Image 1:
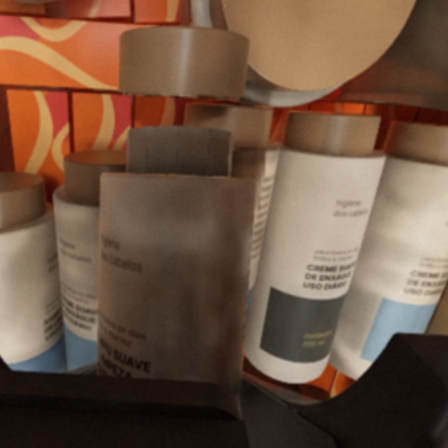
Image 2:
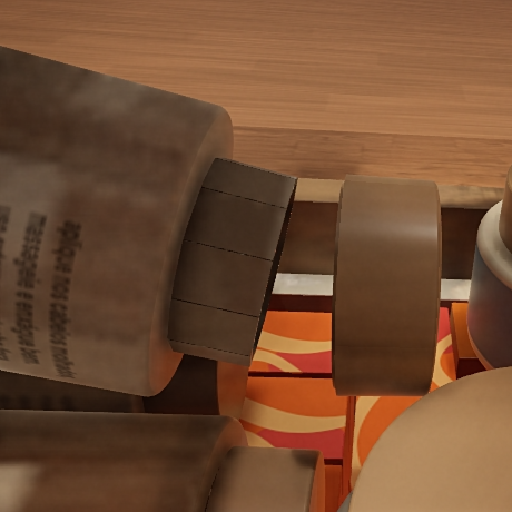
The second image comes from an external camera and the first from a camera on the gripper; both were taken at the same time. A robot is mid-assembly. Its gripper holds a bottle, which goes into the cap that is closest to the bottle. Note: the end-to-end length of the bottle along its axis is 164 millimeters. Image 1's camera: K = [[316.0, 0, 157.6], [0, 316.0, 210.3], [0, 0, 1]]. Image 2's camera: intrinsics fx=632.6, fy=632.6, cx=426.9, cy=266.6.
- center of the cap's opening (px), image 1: (180, 96)
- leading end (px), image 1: (179, 133)
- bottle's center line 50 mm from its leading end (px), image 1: (173, 262)
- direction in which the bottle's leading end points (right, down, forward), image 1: [0.04, -0.99, -0.12]
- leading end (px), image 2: (275, 270)
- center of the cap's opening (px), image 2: (339, 284)
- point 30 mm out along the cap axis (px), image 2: (191, 278)
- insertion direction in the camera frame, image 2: [1.00, 0.04, 0.08]
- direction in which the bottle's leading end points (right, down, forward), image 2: [0.96, 0.23, 0.19]
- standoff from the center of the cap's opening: 13 mm
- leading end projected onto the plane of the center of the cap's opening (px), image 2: (339, 273)
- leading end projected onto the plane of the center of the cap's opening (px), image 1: (182, 96)
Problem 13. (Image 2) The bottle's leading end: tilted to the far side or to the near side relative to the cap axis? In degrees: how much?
far side, 7 degrees
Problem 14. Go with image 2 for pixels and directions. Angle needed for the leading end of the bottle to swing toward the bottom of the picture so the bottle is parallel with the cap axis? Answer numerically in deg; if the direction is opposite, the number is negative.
-11
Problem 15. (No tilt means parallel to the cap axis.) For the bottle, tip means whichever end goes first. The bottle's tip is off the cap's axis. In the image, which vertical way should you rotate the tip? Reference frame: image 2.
Up
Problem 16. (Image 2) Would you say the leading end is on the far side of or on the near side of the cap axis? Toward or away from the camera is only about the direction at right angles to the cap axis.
near side
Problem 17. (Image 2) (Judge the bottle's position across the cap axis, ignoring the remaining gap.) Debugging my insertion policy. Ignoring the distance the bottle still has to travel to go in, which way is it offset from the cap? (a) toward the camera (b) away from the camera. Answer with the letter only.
a
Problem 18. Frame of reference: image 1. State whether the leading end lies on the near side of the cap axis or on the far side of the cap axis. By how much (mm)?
near side, 3 mm
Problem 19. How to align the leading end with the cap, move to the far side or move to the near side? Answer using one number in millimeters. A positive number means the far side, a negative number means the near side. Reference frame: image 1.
3
